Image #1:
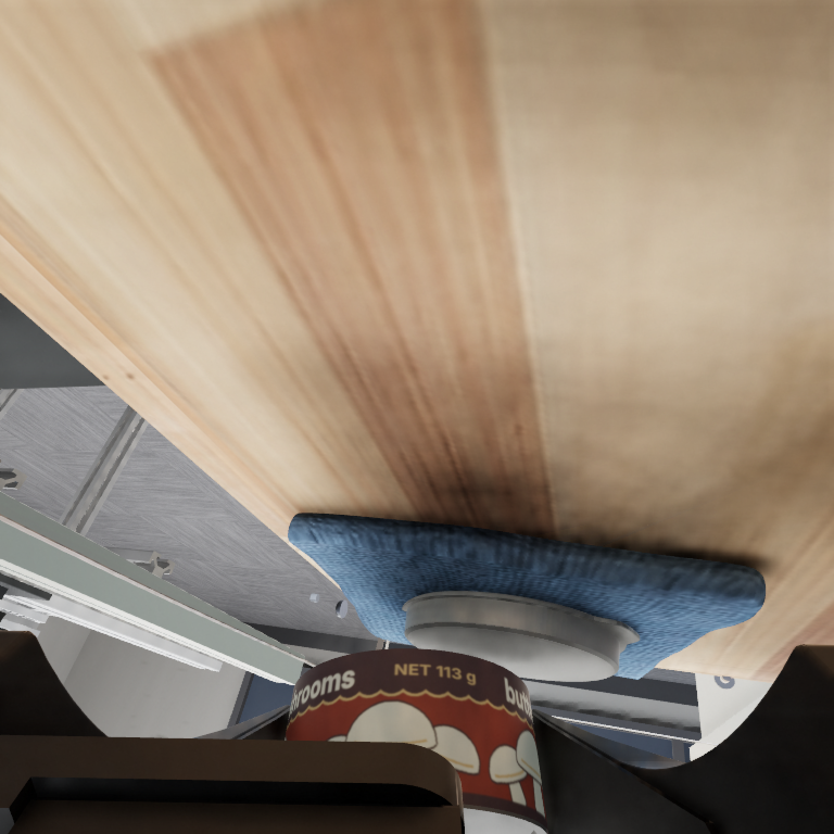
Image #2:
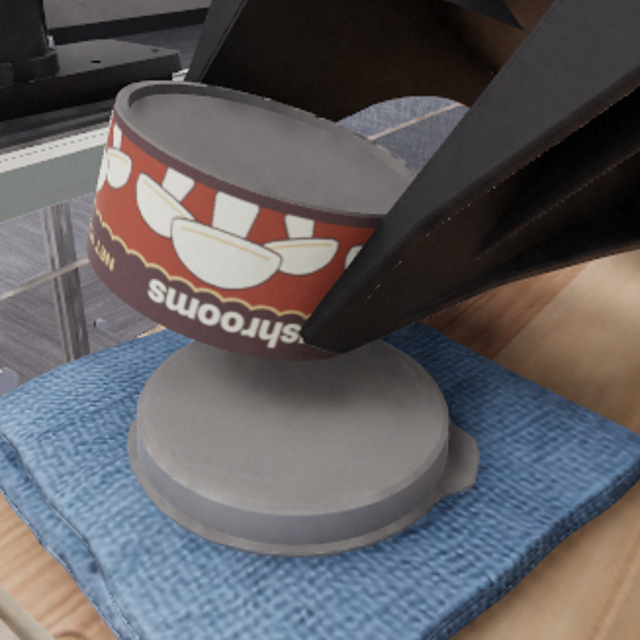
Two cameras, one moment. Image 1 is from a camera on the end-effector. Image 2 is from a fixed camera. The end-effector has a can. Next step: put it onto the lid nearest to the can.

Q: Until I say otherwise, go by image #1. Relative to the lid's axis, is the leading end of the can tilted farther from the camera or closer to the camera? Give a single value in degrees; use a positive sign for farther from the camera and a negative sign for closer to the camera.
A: 14
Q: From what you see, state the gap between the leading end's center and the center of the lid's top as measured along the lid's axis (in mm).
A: 17
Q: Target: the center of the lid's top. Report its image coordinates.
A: (506, 656)
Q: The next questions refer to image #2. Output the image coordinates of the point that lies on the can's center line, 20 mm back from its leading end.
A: (263, 187)
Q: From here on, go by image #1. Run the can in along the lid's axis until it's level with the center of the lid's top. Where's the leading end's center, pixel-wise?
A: (421, 637)
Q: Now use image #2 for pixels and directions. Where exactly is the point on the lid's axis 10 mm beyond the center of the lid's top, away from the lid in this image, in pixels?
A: (292, 355)
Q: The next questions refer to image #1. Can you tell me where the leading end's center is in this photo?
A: (411, 701)
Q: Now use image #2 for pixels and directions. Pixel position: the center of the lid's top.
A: (291, 396)
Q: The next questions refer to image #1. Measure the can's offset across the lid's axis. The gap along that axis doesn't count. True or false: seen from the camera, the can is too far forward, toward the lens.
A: True
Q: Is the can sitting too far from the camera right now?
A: No
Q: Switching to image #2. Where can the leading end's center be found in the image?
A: (236, 270)
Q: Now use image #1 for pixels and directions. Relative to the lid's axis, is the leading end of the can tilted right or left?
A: left
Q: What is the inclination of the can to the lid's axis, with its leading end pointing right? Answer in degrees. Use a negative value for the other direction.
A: -10
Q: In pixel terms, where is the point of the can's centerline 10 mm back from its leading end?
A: (410, 741)
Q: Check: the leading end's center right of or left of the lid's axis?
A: left
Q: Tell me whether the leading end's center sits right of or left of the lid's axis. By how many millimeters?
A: 25 mm left
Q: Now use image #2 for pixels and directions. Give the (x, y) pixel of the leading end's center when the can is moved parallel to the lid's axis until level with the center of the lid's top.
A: (238, 336)
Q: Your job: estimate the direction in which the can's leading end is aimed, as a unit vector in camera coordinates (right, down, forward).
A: [-0.29, 0.84, 0.45]
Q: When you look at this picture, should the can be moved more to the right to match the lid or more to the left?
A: right
